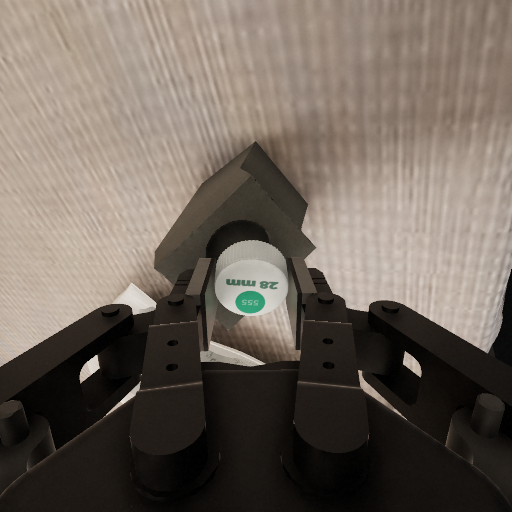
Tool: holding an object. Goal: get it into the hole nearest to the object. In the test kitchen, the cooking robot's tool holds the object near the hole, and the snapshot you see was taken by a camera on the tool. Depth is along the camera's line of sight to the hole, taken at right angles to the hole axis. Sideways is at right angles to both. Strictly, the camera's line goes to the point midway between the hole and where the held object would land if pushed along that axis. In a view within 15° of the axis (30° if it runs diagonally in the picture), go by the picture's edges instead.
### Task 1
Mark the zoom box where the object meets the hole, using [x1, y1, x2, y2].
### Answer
[160, 160, 330, 330]
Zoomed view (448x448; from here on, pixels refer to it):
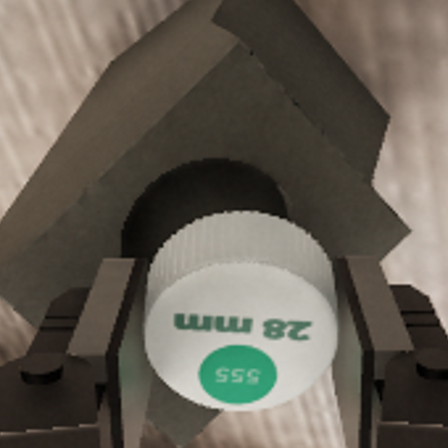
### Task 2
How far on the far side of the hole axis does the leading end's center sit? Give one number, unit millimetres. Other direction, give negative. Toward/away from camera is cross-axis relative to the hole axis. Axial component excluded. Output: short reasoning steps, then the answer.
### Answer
Leading end at x=241, y=290, hole at x=211, y=248
Gap along the axis ≈ 15.2 mm
Pushed straight in, it lands at x=222, y=259
Its miss has a component of 14.9 px farther from the camera
Scale that way ≈ 5.2 px/mm
Offset = 14.9 / 5.2 = 2.9 mm
Answer: 2.9
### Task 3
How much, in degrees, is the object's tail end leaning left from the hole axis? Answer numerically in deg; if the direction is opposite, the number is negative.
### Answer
18
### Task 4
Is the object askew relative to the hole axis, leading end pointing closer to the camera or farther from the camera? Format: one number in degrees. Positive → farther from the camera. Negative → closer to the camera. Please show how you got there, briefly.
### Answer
Leading end at x=241, y=290
10 mm back along its center line: x=241, y=327
If it were straight, that would be at x=255, y=313
The difference has a component of 6.5 px farther from the camera
At about 5.76 px/mm, that's 6.5 / 5.76 = 1.1 mm
Its tail end leans asin(1.1 / 10) = 6° that way, so its leading end points closer to the camera
Answer: -6
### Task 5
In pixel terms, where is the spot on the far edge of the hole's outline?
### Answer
x=255, y=318
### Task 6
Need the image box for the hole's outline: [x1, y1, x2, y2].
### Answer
[120, 158, 299, 332]
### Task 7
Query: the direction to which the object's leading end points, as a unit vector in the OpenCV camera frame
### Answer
[-0.02, -0.56, 0.83]
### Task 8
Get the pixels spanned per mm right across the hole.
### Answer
5.7
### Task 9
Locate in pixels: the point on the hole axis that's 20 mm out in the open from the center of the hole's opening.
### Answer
x=236, y=288
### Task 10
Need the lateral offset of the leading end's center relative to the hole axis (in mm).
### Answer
2.9 mm
